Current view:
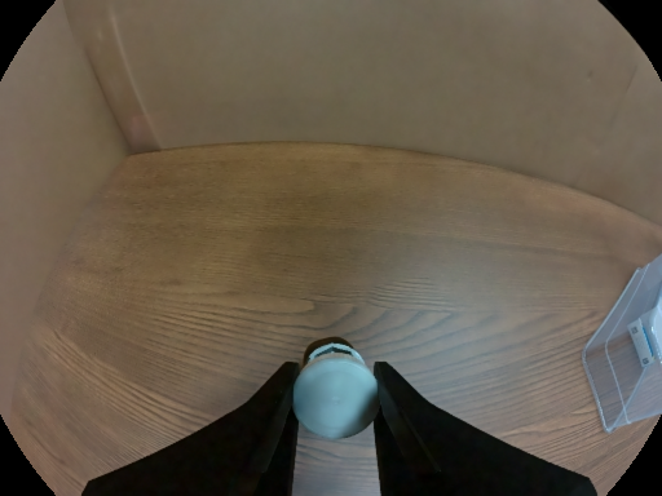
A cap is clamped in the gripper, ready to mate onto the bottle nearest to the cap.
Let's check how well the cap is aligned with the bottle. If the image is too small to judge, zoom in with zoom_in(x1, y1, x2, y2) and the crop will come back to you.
zoom_in(270, 290, 460, 480)
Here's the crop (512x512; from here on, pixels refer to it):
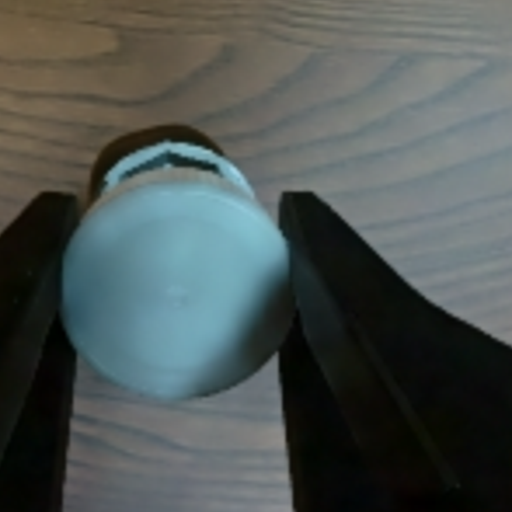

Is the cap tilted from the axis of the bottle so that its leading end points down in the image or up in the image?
up

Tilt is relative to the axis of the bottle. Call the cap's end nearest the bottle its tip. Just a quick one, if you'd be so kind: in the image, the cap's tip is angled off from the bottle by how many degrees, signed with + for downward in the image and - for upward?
-14°

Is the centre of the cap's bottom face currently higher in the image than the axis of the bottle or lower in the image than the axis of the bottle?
lower

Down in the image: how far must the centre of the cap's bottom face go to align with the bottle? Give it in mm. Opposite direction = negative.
-8.5

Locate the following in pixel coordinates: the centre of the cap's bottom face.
(176, 268)

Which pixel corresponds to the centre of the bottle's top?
(173, 216)

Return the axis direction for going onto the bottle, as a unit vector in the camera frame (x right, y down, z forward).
[0.02, 0.55, 0.83]

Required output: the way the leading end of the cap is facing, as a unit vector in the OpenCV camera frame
[0.01, 0.33, 0.94]

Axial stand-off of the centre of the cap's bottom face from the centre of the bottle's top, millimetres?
Can't tell exactly from nearly end-on: probably 6 to 18 mm. A side view would help.

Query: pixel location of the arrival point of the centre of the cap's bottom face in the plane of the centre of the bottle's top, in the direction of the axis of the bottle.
(176, 270)
